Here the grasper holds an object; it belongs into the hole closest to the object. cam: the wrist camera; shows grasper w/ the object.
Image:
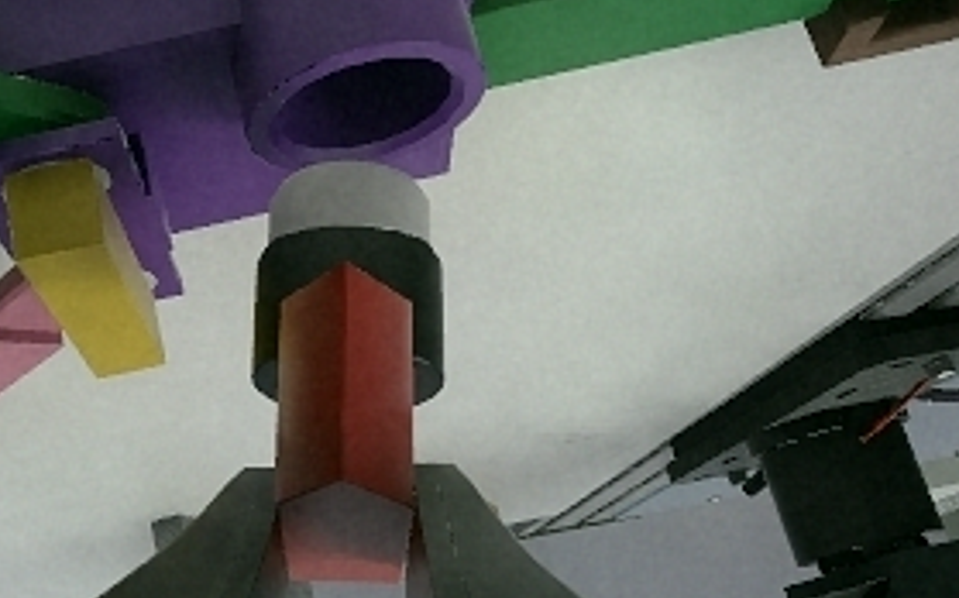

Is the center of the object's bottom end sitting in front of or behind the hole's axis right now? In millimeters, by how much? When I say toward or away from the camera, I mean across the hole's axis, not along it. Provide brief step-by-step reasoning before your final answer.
Leading end at (349, 195), hole at (367, 113)
Gap along the axis ≈ 12.7 mm
Pushed straight in, it lands at (328, 112)
Its miss has a component of 11.0 px toward the viewer
Scale that way ≈ 3.44 px/mm
Offset = 11.0 / 3.44 = 3.2 mm
=> 3.2 mm in front
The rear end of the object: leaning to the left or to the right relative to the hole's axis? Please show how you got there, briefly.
Leading end at (349, 195)
30 mm back along its center line: (347, 411)
If it were straight, that would be at (404, 411)
The difference has a component of 55.0 px to the left
At about 8.17 px/mm, that's 55.0 / 8.17 = 6.7 mm
Its rear end leans asin(6.7 / 30) = 13° that way, so its leading end points to the right
=> left
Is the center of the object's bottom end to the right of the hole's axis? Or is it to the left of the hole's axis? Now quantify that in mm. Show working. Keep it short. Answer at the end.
Leading end at (349, 195), hole at (367, 113)
Gap along the axis ≈ 12.7 mm
Pushed straight in, it lands at (328, 112)
Its miss has a component of 36.9 px to the left
Scale that way ≈ 7.35 px/mm
Offset = 36.9 / 7.35 = 5.0 mm
=> 5.0 mm left
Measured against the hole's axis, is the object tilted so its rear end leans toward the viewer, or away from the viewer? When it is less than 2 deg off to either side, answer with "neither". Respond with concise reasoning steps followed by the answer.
If it were straight, the object would be seen about 66° from end-on
It's seen about 61° from end-on
Its rear end leans 66 - 61 = 5° toward the viewer, so its leading end points away from the viewer
=> toward
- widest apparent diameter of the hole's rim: 195 px
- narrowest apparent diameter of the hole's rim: 90 px
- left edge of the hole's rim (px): (273, 139)
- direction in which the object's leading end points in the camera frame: [0.04, -0.91, 0.42]
